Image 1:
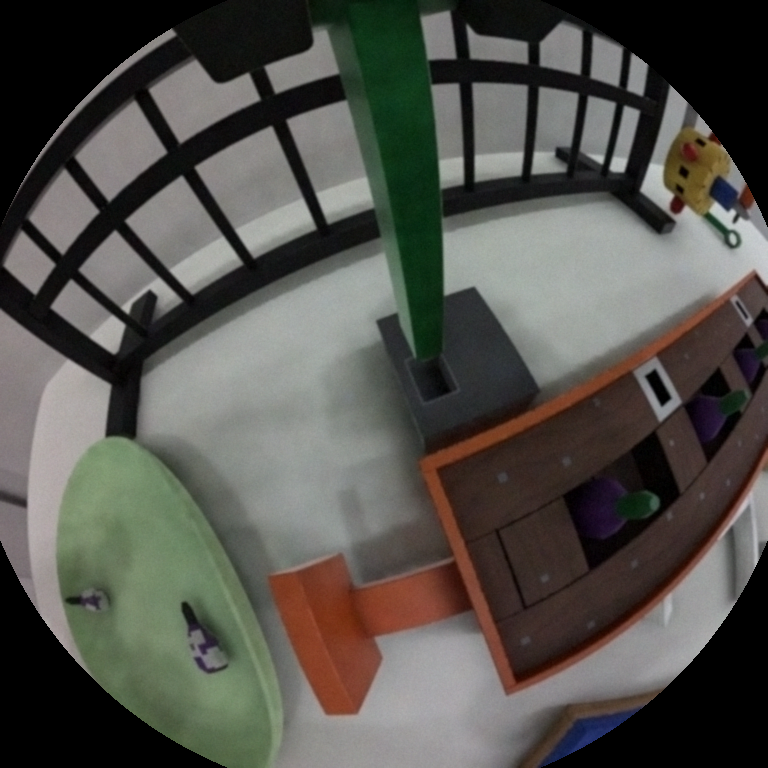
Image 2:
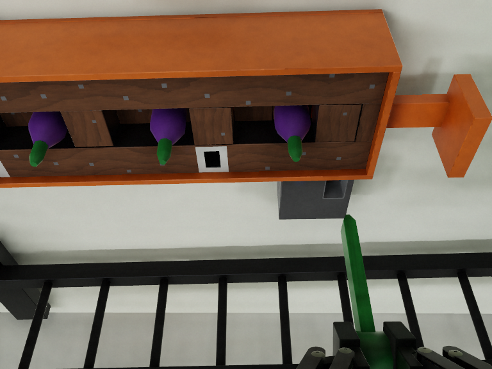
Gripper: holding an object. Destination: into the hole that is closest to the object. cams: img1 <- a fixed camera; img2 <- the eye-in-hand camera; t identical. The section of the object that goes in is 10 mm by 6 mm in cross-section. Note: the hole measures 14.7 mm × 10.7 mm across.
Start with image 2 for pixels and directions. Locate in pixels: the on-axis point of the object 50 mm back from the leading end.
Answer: (362, 312)

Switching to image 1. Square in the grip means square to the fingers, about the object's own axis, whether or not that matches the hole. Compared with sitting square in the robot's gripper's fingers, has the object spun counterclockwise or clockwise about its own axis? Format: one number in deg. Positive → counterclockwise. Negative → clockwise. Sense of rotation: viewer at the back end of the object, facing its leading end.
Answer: 0

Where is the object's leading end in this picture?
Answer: (422, 350)

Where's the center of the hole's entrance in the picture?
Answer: (431, 375)

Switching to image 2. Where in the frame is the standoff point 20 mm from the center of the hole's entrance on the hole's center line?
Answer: (340, 219)

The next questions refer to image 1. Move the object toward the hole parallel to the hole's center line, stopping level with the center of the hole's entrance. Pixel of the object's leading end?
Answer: (426, 387)

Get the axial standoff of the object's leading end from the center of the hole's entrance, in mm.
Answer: 20.9 mm

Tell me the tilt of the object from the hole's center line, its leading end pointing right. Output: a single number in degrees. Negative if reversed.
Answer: 0

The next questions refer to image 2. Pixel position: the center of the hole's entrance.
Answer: (335, 189)

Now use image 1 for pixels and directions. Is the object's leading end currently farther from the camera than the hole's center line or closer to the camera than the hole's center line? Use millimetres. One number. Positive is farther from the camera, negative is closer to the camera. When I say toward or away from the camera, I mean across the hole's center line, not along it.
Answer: -3.7

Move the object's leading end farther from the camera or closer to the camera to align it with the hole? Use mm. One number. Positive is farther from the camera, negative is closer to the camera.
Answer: 3.7

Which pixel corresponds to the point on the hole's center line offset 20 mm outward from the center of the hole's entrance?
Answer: (428, 337)

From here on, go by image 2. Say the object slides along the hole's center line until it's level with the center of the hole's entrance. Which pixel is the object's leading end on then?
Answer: (340, 185)

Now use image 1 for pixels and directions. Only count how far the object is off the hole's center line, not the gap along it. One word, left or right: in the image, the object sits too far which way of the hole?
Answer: left

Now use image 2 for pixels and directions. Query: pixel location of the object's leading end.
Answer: (346, 217)

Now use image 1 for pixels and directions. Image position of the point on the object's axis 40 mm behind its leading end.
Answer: (400, 177)

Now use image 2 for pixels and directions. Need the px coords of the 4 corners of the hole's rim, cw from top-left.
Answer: (326, 180), (347, 180), (343, 197), (323, 198)

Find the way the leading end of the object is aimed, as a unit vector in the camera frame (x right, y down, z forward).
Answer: [0.00, -0.77, 0.64]
